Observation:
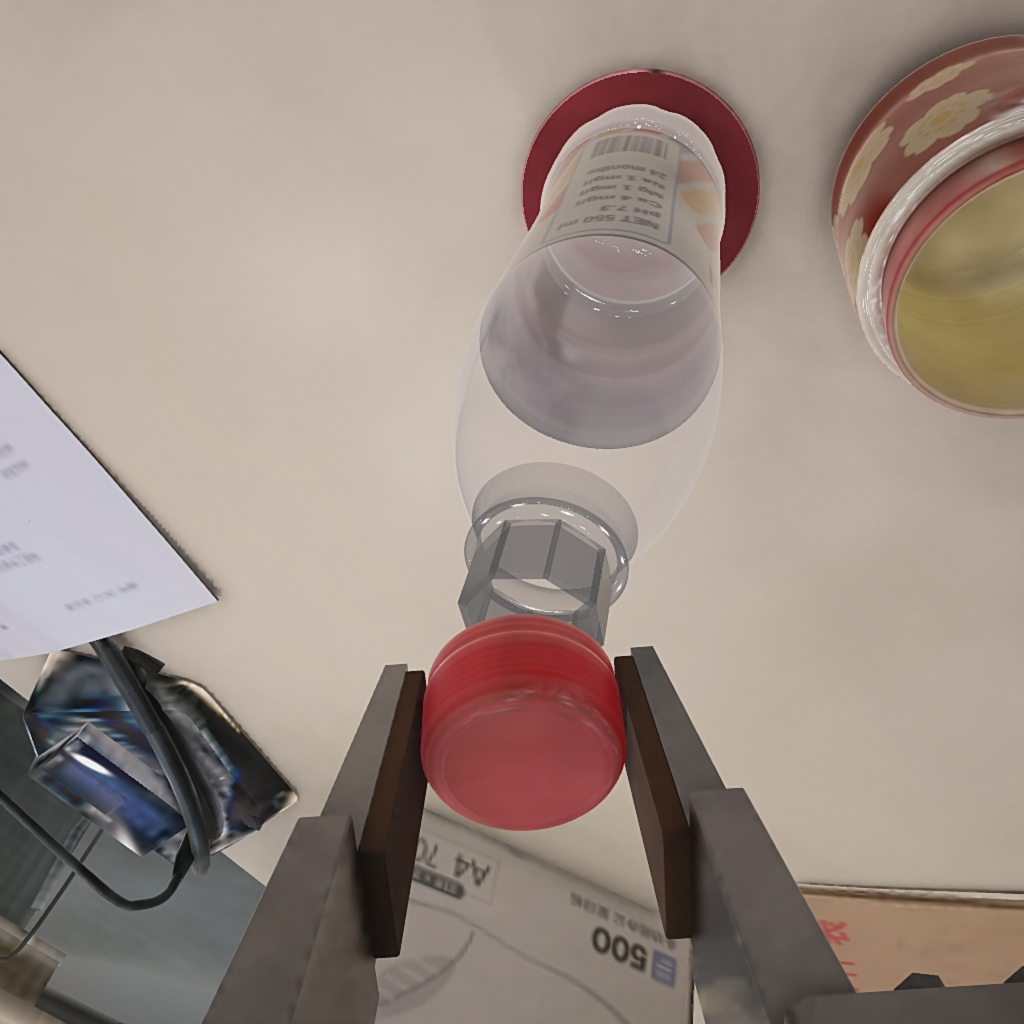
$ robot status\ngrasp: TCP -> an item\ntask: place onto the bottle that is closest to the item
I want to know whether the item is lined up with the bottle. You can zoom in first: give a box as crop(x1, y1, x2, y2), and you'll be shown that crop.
crop(280, 530, 670, 920)
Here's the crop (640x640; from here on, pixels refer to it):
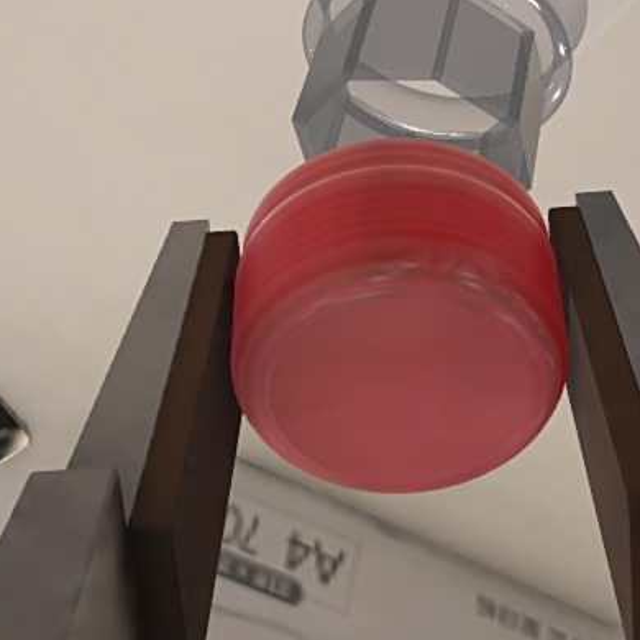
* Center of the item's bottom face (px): (396, 259)
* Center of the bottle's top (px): (411, 154)
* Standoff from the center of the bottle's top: 12 mm
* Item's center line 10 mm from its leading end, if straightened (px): (377, 340)
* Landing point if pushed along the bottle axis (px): (416, 171)
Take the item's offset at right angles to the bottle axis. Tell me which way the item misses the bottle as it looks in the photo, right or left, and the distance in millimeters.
Right, 1 millimeter
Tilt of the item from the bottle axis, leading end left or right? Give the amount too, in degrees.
10° left
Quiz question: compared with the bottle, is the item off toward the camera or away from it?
Away from it
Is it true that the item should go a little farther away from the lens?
No
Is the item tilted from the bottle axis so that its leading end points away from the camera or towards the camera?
Away
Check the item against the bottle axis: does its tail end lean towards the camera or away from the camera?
Towards
